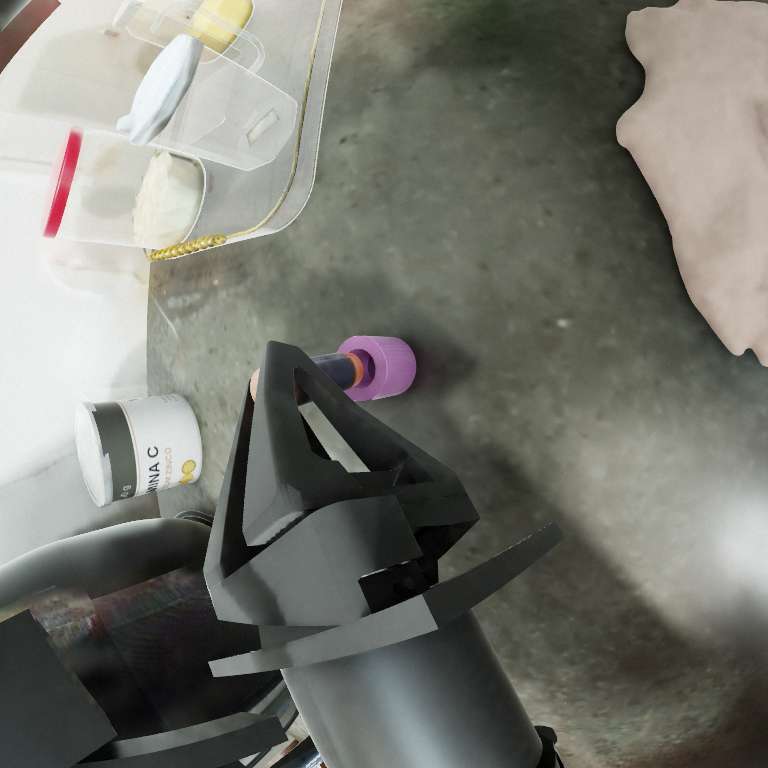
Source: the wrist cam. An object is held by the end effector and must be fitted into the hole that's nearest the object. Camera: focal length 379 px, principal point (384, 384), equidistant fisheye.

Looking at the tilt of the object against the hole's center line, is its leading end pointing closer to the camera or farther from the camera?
farther
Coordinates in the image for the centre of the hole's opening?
(358, 368)
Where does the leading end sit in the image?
(349, 369)
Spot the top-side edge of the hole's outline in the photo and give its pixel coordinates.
(357, 348)
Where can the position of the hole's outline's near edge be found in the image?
(375, 367)
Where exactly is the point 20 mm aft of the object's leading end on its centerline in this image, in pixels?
(325, 375)
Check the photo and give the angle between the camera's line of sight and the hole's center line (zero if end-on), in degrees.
35.8
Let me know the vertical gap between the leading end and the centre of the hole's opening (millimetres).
8
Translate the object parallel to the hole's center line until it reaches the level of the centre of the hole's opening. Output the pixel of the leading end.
(358, 369)
